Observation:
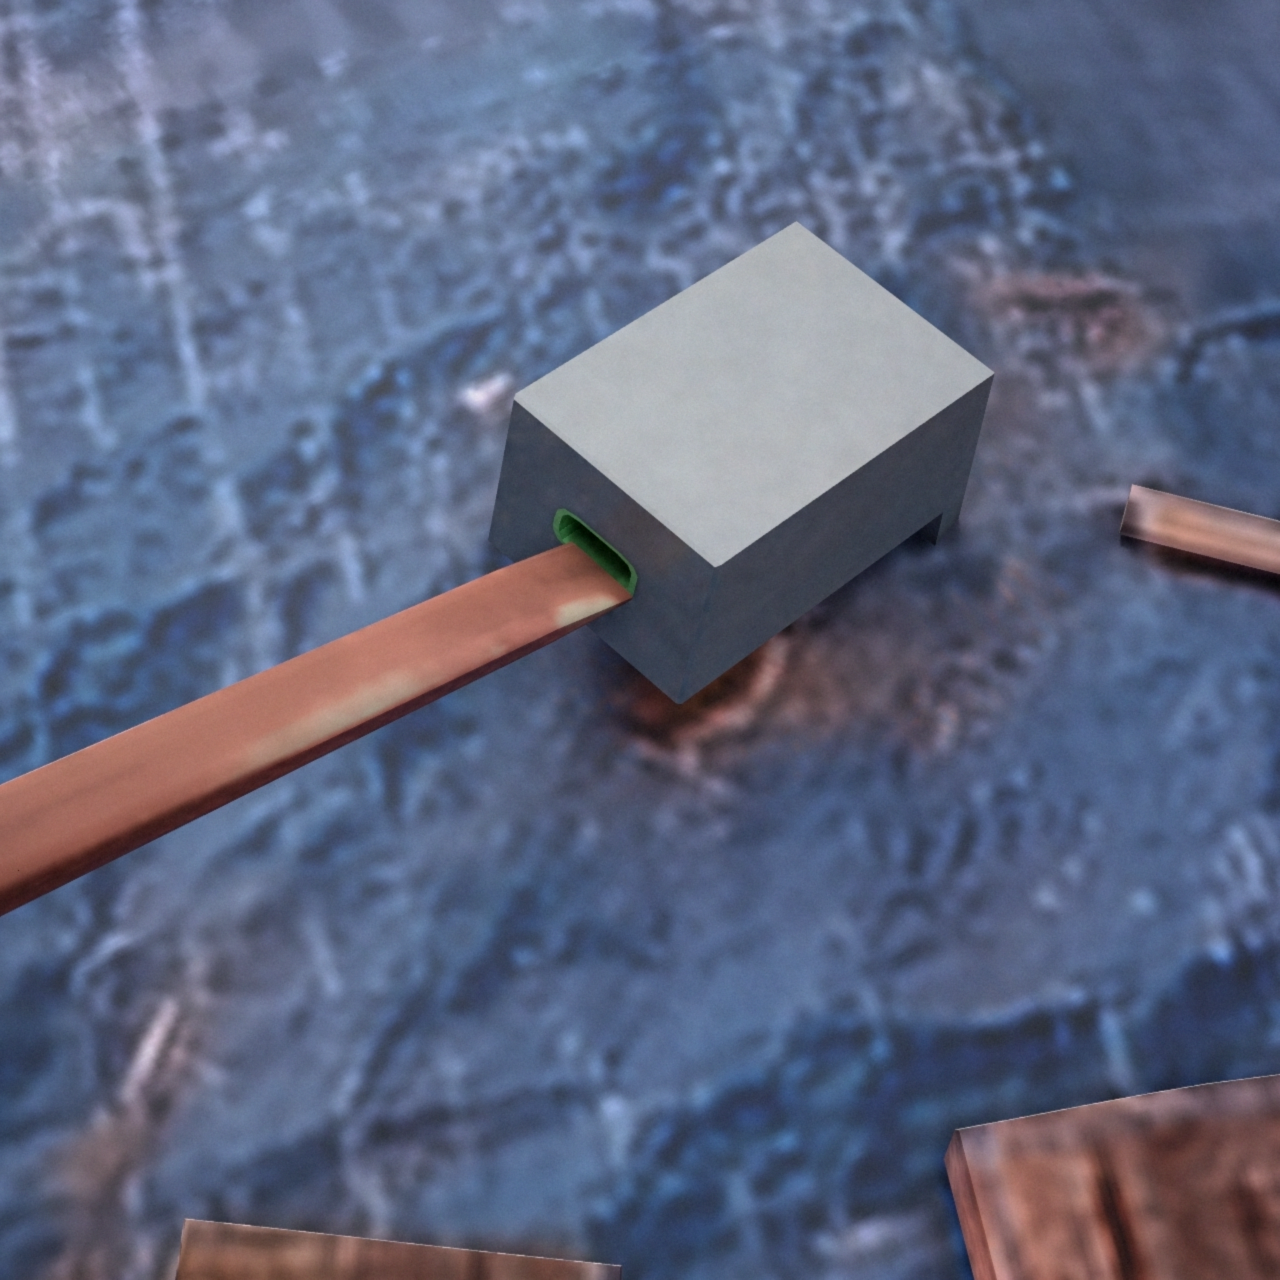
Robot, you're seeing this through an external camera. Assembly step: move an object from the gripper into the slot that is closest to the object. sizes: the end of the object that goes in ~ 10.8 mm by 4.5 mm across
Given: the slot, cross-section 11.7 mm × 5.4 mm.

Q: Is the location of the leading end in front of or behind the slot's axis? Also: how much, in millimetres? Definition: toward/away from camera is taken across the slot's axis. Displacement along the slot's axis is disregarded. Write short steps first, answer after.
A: Leading end at (601, 570), slot at (594, 552)
Gap along the axis ≈ 2.4 mm
Pushed straight in, it lands at (615, 561)
Its miss has a component of 12.6 px toward the viewer
Scale that way ≈ 4.66 px/mm
Offset = 12.6 / 4.66 = 2.7 mm
Answer: In front, 2.7 mm
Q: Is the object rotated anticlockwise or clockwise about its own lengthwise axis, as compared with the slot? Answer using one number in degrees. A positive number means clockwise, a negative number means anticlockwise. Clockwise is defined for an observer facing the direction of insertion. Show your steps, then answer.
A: Across its leading end, its midline runs from (571, 542) to (632, 598)
Matched to the slot, that would run from (570, 543) to (632, 597)
So it's rolled about 2° clockwise
Answer: 2
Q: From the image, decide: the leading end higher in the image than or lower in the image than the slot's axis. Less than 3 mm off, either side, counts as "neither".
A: neither
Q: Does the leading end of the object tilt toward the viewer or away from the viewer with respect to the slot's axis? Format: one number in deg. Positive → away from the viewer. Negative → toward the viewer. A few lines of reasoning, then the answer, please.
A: If it were straight, the object would be seen about 57° from end-on
It's seen about 45° from end-on
Its tail end leans 57 - 45 = 12° toward the viewer, so its leading end points away from the viewer
Answer: 12
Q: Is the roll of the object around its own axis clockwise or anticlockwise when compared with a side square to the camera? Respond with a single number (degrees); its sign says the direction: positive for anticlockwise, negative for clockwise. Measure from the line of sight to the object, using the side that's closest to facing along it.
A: 31
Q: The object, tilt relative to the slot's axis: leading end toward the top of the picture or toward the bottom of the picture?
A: Down
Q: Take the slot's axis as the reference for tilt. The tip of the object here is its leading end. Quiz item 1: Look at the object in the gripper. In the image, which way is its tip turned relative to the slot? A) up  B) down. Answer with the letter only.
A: B
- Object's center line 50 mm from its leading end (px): (293, 711)
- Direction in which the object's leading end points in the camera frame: [0.63, -0.31, 0.71]
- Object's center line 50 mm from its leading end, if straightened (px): (277, 790)
